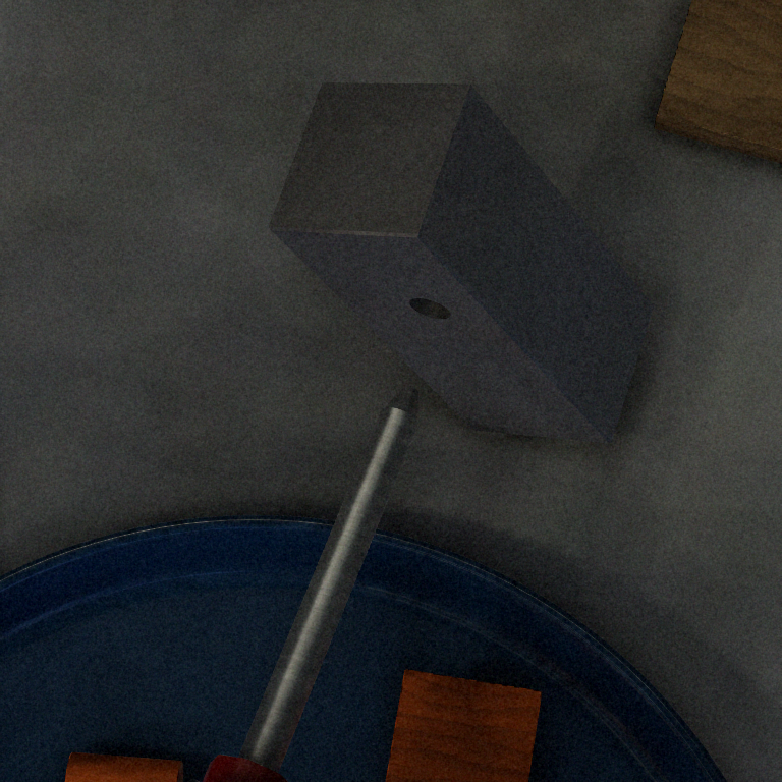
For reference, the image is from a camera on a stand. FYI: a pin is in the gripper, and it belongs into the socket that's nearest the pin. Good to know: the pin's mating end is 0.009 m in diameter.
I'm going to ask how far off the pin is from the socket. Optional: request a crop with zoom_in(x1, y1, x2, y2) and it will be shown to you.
zoom_in(280, 260, 570, 550)
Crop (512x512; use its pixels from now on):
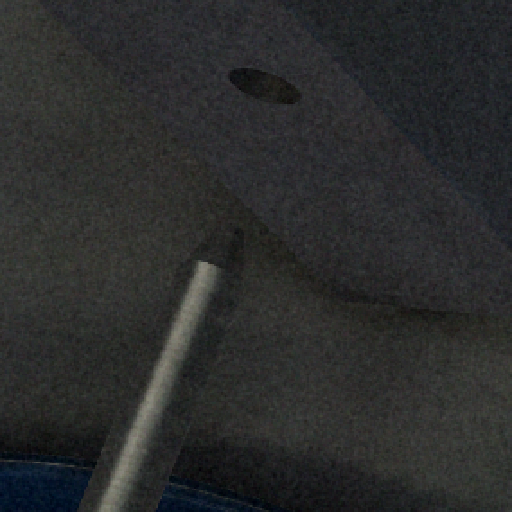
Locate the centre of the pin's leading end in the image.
(231, 228)
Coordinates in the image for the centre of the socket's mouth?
(264, 86)
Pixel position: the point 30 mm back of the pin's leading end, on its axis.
(149, 429)
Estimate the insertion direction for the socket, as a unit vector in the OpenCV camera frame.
[0.31, -0.89, 0.34]
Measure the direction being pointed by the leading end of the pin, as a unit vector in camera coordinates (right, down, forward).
[0.34, -0.83, 0.44]
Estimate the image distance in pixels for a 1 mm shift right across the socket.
7.8
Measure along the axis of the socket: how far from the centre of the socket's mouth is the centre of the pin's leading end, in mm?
20.3 mm
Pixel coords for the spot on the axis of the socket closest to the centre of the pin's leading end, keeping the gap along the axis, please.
(216, 226)
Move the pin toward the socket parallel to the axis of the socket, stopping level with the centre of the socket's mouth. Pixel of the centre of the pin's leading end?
(279, 88)
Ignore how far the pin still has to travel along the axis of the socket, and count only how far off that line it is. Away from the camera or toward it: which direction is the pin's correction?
Away from the camera.
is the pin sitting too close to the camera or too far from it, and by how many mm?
too close to the camera, 1.0 mm
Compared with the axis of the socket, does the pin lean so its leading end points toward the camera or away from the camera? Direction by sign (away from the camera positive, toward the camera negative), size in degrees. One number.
6.4
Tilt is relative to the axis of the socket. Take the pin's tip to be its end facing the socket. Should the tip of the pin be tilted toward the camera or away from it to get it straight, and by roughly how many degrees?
Toward the camera, 6.4°
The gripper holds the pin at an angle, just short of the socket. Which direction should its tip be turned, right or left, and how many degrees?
Left, 2.9 degrees
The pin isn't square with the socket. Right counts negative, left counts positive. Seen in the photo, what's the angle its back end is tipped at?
2.9°
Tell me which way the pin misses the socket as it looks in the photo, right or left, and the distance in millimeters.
Right, 1.9 millimeters
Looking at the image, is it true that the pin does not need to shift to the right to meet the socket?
Yes
